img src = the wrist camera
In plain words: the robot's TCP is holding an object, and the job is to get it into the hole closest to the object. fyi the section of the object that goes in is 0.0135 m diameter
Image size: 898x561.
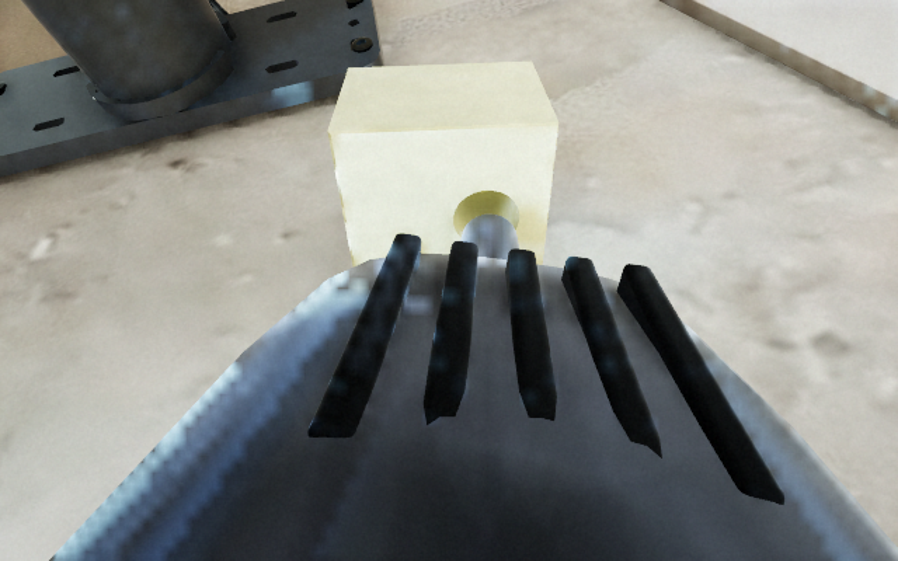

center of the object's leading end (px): [489, 238]
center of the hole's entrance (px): [486, 219]
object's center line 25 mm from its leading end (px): [487, 294]
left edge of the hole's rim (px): [453, 224]
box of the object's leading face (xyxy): [461, 212, 517, 263]
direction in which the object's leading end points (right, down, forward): [0.08, -0.45, 0.89]
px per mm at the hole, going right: 4.4
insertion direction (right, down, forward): [-0.03, -0.65, 0.76]
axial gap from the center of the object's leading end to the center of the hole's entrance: 9.7 mm
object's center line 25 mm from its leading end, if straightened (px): [501, 322]
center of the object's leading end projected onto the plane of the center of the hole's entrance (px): [485, 213]
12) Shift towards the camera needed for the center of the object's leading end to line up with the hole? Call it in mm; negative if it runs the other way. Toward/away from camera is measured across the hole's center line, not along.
-1.6
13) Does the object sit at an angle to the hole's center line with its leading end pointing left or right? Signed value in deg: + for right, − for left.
+4
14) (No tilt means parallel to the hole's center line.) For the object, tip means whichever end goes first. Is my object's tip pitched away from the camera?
Yes.
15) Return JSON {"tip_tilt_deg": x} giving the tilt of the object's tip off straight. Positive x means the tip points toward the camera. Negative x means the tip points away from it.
{"tip_tilt_deg": -14}
